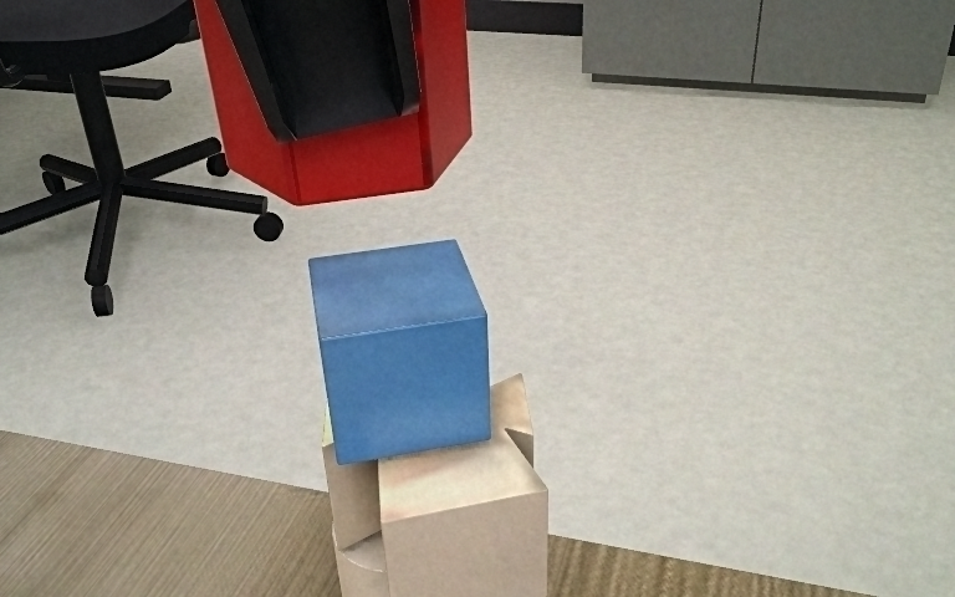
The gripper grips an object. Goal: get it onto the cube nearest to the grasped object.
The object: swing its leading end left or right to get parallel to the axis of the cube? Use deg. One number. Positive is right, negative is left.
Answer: -1

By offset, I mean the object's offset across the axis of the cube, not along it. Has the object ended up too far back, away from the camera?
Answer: Yes

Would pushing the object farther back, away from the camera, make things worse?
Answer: Yes

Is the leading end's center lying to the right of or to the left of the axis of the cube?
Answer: Left
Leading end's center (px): x=353, y=153
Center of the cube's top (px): x=392, y=284
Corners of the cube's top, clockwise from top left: x=306, y=257, x=456, y=237, x=489, y=314, x=317, y=340
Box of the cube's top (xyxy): [306, 237, 489, 340]
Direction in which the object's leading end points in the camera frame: [0.05, 0.85, 0.53]

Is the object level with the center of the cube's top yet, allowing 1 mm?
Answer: No
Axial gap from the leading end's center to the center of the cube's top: 24.5 mm
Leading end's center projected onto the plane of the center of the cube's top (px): x=366, y=269
